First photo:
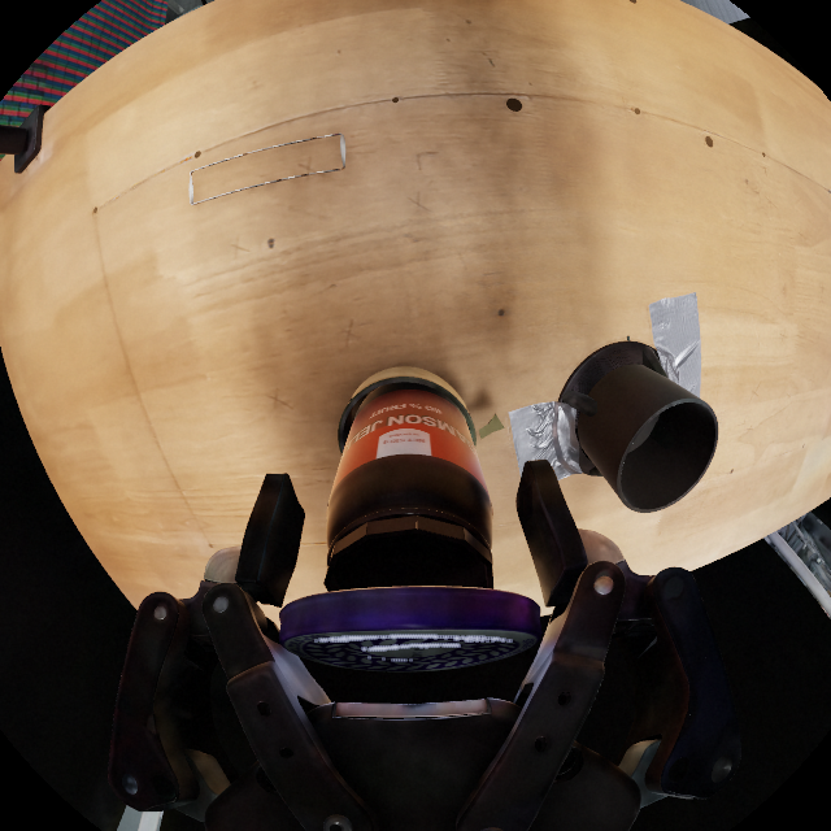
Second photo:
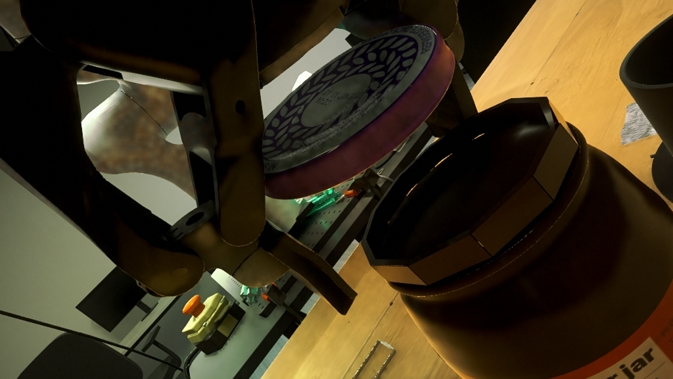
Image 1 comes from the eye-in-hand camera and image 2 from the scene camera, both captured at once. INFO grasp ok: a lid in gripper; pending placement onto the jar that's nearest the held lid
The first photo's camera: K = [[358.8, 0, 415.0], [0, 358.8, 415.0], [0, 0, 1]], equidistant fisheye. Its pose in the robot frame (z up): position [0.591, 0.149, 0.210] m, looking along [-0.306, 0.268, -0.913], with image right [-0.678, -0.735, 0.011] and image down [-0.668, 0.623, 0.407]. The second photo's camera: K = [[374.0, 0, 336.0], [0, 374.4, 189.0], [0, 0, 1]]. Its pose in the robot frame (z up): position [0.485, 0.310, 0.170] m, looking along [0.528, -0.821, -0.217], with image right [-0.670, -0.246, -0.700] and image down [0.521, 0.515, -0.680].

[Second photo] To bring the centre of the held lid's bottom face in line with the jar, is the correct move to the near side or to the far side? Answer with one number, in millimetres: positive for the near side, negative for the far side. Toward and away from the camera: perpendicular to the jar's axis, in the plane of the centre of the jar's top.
17

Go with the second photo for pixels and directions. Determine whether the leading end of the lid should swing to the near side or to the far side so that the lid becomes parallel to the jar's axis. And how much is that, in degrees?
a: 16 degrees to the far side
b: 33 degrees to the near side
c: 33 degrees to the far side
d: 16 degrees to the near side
d

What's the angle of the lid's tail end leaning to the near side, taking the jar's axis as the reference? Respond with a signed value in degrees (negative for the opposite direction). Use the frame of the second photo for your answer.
16
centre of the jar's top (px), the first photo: (410, 591)

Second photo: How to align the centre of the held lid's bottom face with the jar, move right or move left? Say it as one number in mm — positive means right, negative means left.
8

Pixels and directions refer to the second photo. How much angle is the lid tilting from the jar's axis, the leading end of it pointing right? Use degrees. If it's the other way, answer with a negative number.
-9

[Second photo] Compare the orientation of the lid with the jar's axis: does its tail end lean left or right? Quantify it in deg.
right, 9 degrees
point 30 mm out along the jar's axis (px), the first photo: (410, 665)
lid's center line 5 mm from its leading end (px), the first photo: (410, 646)
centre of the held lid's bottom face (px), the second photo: (346, 115)
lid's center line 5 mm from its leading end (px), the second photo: (337, 102)
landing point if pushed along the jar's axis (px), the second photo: (408, 180)
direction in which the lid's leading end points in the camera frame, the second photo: [0.55, 0.67, 0.49]
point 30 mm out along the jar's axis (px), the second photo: (367, 93)
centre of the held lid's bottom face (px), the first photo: (410, 628)
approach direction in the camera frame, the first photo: [-0.01, -0.41, 0.91]
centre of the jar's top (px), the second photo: (444, 176)
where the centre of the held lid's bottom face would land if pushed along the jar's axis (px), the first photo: (410, 554)

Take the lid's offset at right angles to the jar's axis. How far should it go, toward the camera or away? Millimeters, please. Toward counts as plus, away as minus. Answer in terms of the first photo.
-19 mm

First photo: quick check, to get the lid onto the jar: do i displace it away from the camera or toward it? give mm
away from the camera, 19 mm
